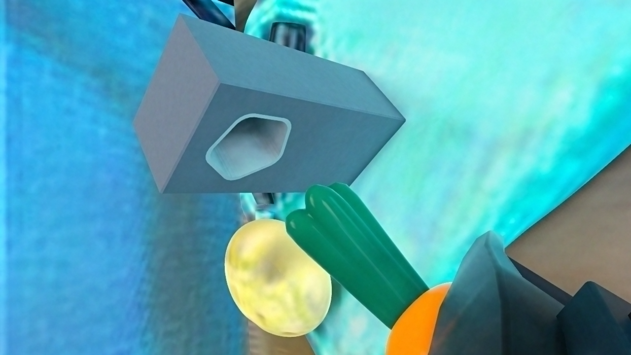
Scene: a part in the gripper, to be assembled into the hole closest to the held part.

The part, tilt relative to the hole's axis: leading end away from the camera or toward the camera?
Away
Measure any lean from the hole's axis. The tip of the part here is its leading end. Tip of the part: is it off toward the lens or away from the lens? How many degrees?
Away from the lens, 2.0°
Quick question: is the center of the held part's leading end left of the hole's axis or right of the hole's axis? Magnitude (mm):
5.1 mm right
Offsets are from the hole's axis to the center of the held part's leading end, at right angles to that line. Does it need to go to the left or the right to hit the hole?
left
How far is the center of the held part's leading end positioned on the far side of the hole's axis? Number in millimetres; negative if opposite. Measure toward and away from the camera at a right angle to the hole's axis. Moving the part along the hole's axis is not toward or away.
-2.5
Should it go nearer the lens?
No
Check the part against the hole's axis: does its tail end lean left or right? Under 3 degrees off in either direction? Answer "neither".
Right
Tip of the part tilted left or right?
Left
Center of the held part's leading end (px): (309, 204)
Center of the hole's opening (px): (250, 147)
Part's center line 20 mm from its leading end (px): (372, 267)
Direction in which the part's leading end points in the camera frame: [-0.63, -0.60, 0.49]
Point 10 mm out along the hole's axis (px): (267, 176)
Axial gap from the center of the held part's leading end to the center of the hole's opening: 23.7 mm
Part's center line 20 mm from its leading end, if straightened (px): (356, 280)
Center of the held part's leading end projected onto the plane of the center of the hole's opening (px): (265, 132)
